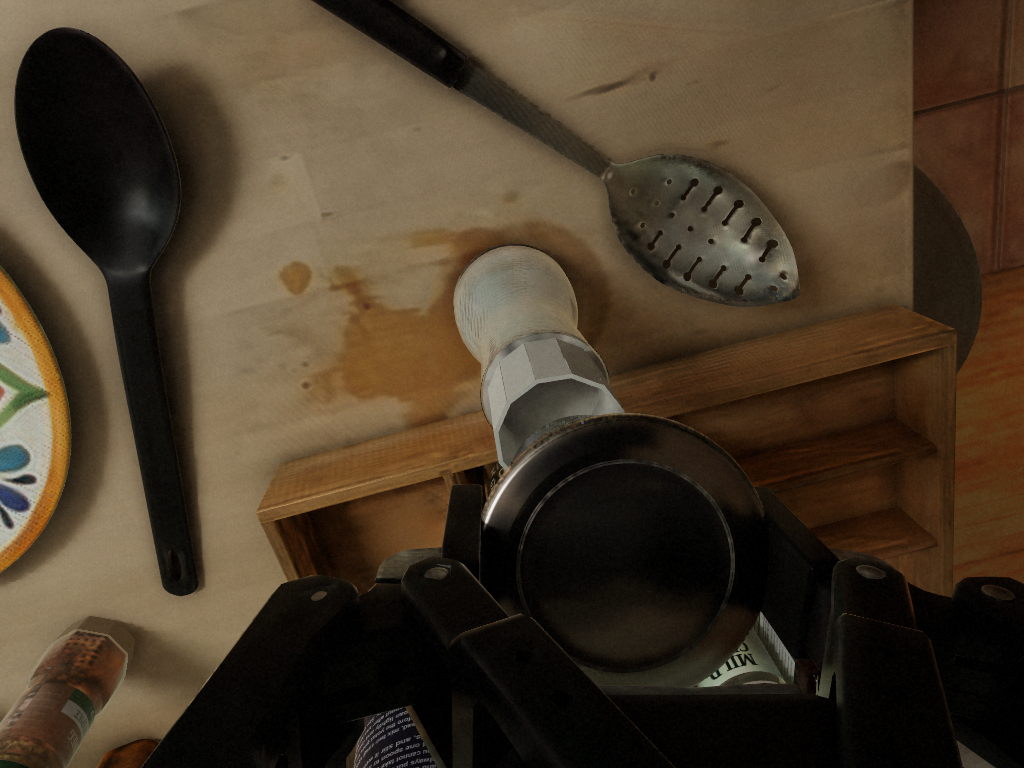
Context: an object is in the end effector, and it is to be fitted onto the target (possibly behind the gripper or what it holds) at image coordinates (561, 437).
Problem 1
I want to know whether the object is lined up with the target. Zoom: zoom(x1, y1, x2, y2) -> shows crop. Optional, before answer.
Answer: zoom(430, 248, 950, 768)
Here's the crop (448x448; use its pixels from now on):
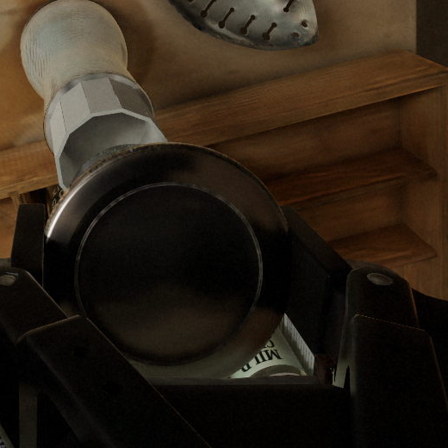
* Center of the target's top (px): (113, 162)
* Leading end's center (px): (131, 210)
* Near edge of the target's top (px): (95, 112)
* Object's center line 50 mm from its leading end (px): (159, 258)
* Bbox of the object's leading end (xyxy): [64, 143, 198, 276]
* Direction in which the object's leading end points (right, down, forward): [-0.04, -0.10, 0.99]
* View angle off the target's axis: 28 degrees
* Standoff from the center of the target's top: 10.6 mm
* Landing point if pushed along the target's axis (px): (126, 195)
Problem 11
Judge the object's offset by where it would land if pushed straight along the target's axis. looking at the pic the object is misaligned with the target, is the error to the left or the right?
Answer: to the right
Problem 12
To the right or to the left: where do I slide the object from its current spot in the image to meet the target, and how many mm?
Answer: To the left, 0.7 mm
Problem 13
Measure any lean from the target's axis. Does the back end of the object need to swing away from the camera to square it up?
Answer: Yes
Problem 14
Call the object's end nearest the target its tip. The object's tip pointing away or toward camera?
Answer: away
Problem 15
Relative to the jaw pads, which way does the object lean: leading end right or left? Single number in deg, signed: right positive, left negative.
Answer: 0
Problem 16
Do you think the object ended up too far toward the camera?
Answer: No
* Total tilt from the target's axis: 16 degrees
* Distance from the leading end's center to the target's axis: 14.6 mm
